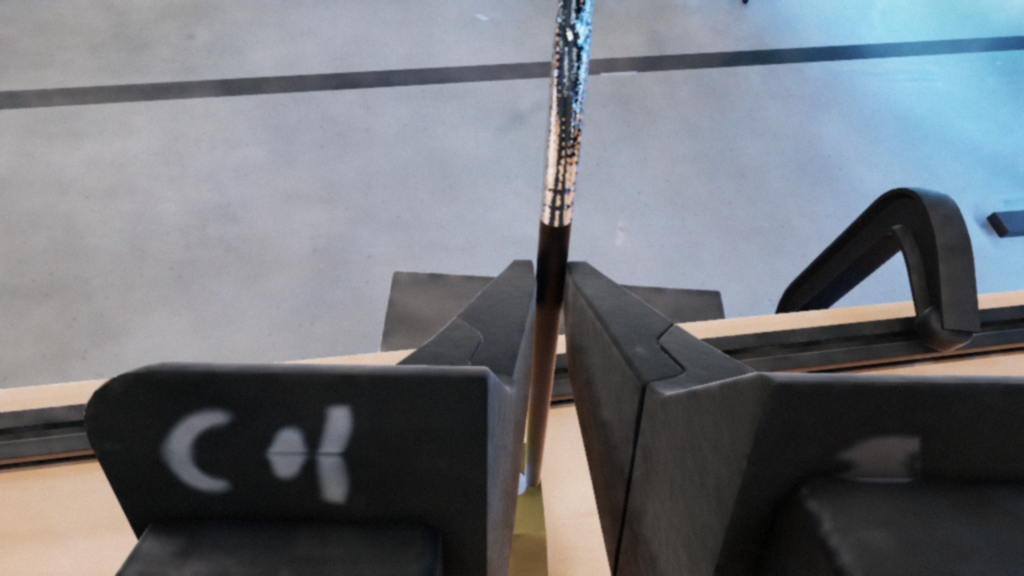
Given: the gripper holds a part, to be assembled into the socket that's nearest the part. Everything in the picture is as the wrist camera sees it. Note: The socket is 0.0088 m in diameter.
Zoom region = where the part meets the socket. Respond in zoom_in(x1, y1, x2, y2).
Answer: zoom_in(470, 420, 580, 530)
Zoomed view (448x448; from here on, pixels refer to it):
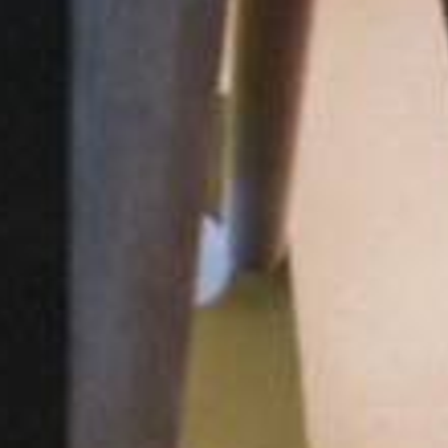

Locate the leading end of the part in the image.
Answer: (252, 252)

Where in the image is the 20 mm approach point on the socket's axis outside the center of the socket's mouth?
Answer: (156, 124)

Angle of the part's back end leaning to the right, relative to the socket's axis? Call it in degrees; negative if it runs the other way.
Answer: 4

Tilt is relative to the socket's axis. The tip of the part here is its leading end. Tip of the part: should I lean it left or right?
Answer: Right.

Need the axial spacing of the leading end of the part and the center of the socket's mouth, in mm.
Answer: 2.4 mm

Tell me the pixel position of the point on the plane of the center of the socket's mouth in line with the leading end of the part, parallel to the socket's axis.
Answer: (253, 267)

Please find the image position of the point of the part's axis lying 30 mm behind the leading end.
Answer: (270, 48)

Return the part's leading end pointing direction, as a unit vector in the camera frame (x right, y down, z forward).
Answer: [-0.02, 0.72, 0.70]

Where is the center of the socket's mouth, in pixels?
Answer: (173, 258)

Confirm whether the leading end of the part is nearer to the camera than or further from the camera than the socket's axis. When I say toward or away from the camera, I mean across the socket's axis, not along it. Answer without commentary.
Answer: Nearer

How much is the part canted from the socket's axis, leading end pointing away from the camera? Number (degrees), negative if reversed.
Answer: 2

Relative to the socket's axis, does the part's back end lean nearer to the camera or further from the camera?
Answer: Nearer
